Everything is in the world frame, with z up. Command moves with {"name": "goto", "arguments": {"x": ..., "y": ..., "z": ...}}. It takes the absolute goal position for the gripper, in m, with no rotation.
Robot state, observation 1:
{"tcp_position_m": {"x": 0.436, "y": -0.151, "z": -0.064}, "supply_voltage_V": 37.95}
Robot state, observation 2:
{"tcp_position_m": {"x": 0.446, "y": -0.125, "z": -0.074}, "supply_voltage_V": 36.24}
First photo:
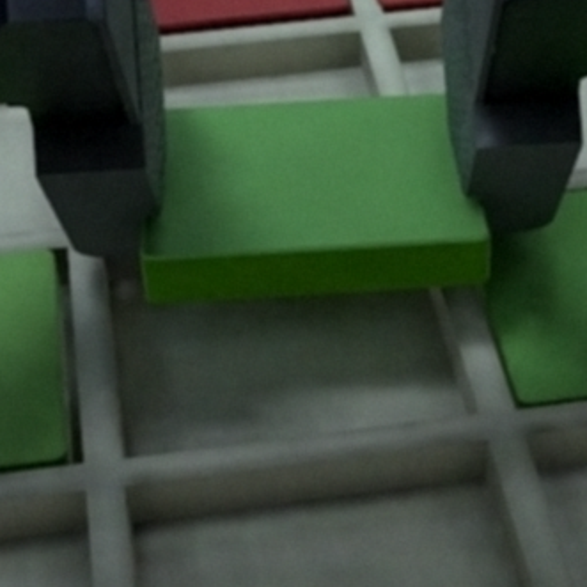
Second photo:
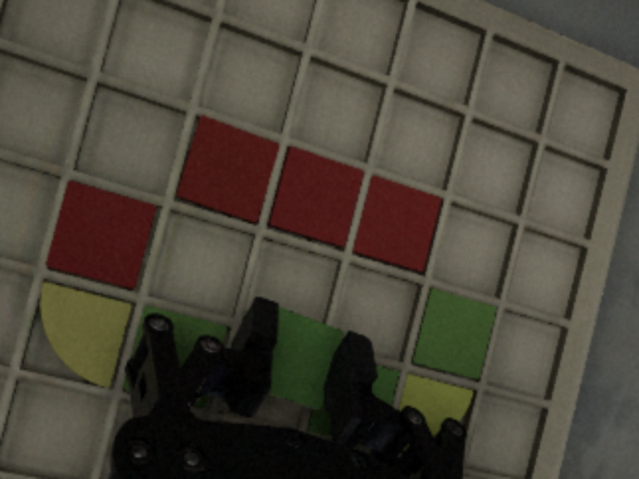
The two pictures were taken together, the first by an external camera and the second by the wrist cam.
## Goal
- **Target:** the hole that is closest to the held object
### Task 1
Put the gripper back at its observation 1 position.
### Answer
{"name": "goto", "arguments": {"x": 0.436, "y": -0.151, "z": -0.064}}

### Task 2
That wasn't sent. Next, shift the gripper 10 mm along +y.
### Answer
{"name": "goto", "arguments": {"x": 0.446, "y": -0.115, "z": -0.074}}
